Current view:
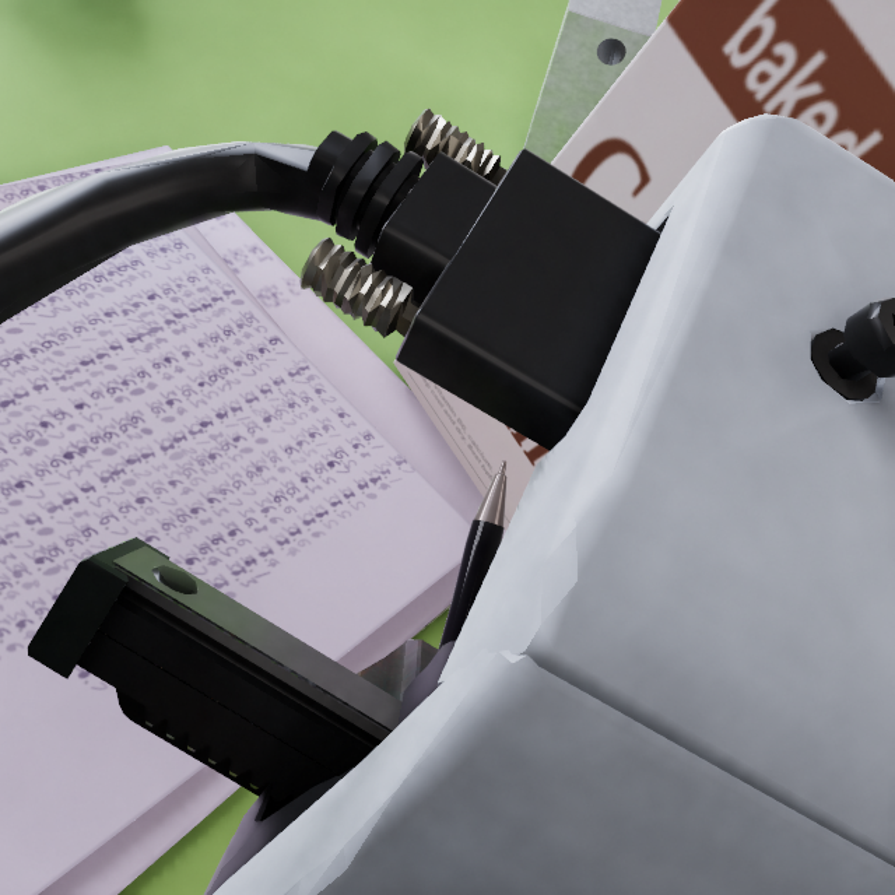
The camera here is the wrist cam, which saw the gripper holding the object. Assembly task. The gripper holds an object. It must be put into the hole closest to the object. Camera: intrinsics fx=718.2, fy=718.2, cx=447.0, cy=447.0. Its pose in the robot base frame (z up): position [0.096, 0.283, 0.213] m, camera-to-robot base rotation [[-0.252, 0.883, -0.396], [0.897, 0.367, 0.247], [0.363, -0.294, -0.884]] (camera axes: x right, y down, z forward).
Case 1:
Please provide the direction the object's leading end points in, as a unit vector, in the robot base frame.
[-0.98, -0.06, 0.18]
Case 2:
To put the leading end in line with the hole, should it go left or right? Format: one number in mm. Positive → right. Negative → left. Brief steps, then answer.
Leading end at [504, 460], hole at [611, 52]
Gap along the axis ≈ 145.8 mm
Pushed straight in, it lands at [604, 56]
Its miss has a component of 5.2 px left
Scale that way ≈ 3.14 px/mm
Offset = 5.2 / 3.14 = 1.7 mm
So: 1.7
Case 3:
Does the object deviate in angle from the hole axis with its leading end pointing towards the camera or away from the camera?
Towards
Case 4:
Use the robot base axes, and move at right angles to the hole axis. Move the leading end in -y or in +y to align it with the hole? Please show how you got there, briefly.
Move right ≈ 1.6 mm, along [0.00, 0.93, 0.36]
Move away from the camera ≈ -1.8 mm, along [0.00, 0.36, -0.93]
y: 1.6 × 0.93 + -1.8 × 0.36 = 0.8 mm
So: +y
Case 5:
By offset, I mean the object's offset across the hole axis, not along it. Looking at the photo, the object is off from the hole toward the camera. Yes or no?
No
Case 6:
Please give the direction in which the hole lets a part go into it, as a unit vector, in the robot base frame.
[-1.00, 0.00, 0.00]
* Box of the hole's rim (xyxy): [596, 38, 626, 65]
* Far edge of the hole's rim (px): [608, 65]
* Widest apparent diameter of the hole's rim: 30 px
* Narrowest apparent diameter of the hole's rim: 27 px
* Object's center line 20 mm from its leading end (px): [484, 540]
